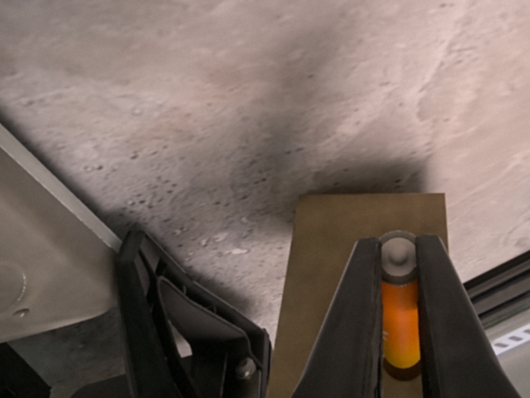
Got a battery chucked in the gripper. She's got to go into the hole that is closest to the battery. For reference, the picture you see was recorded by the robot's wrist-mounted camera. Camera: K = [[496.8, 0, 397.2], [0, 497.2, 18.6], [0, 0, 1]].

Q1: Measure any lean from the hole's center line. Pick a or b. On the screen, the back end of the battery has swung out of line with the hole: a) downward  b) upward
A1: b
